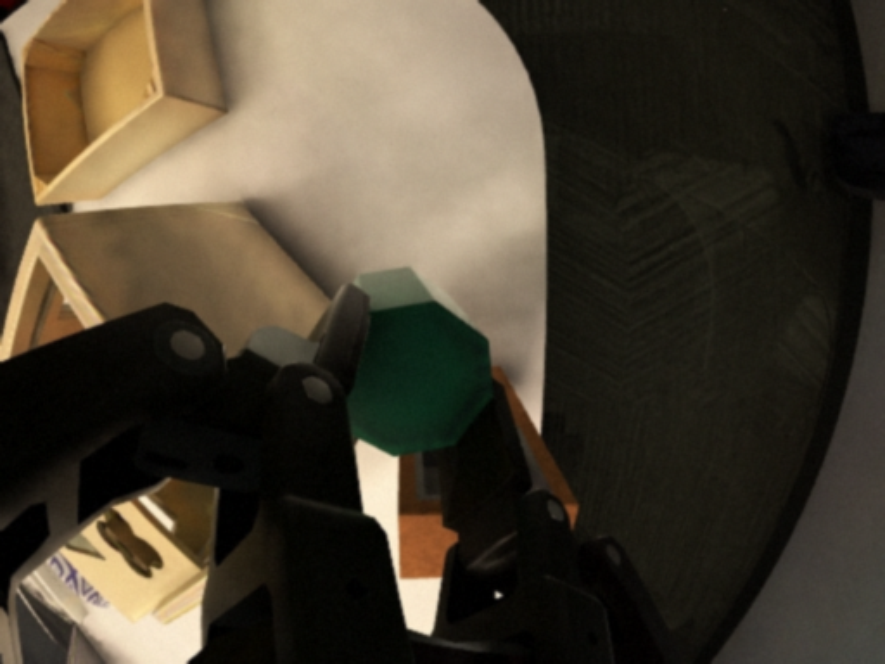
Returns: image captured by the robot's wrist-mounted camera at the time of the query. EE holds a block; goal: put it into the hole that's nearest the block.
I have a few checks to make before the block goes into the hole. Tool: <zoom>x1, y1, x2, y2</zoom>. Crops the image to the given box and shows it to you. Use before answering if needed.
<zoom>90, 124, 630, 664</zoom>
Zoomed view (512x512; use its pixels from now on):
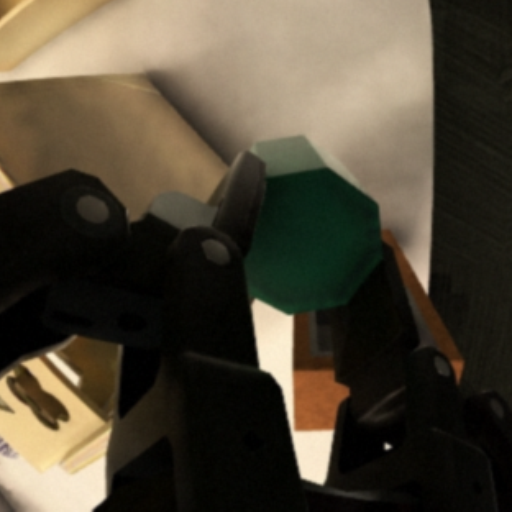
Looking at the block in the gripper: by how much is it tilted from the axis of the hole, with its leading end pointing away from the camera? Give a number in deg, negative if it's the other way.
5
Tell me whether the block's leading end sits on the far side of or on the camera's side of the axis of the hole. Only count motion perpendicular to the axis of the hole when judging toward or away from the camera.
Camera's side
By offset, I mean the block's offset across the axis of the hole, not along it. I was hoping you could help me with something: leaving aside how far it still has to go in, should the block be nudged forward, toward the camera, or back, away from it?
back
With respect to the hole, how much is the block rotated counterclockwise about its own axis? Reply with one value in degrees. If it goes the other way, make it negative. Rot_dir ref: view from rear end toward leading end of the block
7
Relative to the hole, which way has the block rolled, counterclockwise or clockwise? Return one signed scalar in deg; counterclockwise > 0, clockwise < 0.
7
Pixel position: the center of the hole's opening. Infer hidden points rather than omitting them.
(366, 317)
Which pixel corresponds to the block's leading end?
(306, 272)
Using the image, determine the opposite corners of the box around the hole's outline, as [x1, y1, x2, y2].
[313, 289, 430, 351]
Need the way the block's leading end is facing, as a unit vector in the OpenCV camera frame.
[0.10, 0.93, 0.36]
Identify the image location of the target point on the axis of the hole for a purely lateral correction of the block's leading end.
(372, 247)
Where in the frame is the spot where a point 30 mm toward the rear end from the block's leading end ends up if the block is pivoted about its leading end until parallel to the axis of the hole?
(308, 175)
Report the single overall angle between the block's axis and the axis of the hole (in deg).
9 degrees
